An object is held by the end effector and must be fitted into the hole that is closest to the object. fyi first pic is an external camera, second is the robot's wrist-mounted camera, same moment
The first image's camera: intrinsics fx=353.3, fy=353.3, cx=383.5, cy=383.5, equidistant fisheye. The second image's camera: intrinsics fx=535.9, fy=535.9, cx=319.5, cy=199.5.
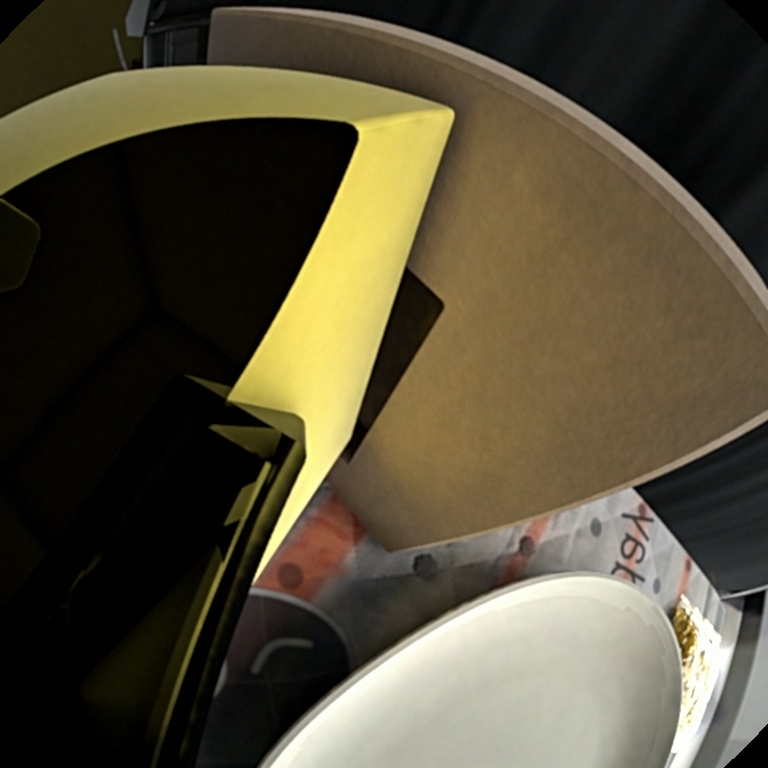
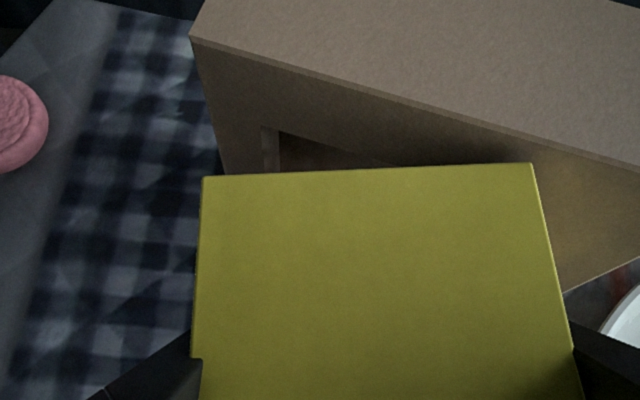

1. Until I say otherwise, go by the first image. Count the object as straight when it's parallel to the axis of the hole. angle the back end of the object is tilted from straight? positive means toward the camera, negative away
+15°
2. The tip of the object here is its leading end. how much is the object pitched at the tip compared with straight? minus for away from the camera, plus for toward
-15°
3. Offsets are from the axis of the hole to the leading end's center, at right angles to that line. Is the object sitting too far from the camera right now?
No
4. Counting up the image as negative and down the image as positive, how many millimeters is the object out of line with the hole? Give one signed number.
-13.2 mm
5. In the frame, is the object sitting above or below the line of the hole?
Above
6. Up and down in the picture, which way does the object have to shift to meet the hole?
Down
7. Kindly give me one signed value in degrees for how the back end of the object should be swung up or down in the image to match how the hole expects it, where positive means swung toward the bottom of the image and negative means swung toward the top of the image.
-13°
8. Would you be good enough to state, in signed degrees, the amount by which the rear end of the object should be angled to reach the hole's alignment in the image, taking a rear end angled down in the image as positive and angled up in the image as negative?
-13°
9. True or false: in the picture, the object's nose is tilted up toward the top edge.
True
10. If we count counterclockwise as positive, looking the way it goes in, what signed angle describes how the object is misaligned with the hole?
5°
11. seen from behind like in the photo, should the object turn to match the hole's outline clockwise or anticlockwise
clockwise
